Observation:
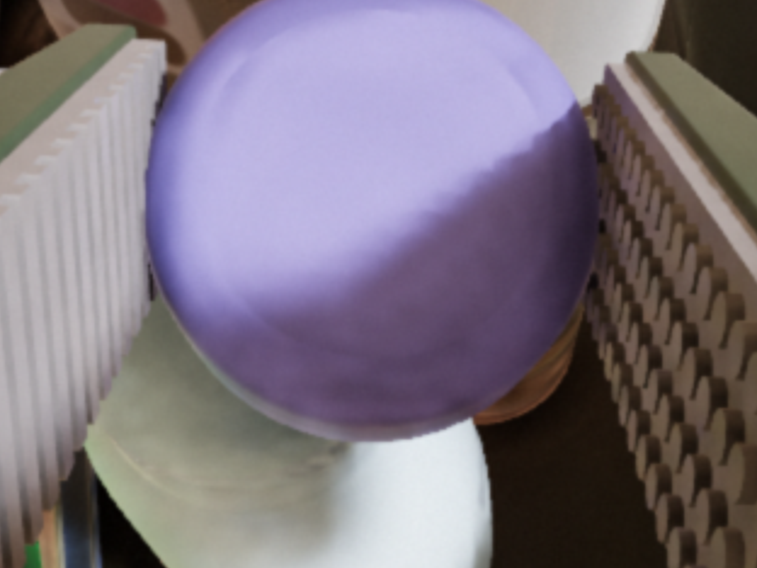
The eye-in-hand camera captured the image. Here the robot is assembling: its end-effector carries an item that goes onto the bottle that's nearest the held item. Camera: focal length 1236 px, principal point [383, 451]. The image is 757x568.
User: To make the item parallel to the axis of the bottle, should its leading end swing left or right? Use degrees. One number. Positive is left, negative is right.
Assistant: -1

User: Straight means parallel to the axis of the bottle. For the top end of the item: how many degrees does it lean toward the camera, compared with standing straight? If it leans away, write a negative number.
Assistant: +12°

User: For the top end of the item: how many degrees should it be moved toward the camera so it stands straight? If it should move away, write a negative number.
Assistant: -12°

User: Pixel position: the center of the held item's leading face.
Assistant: [370, 235]

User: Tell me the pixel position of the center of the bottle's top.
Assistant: [229, 319]

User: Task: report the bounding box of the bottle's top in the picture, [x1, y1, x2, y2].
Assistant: [65, 172, 394, 476]

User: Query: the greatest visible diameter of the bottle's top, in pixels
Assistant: 332 px

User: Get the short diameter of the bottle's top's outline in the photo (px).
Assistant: 299 px

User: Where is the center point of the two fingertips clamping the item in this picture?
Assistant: [375, 166]

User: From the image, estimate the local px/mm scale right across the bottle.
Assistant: 8.8

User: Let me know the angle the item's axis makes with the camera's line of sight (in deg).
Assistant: 16°

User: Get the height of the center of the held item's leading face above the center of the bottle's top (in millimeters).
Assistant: 17 mm

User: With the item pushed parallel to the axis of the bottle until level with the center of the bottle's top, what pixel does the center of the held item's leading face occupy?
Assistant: [378, 305]
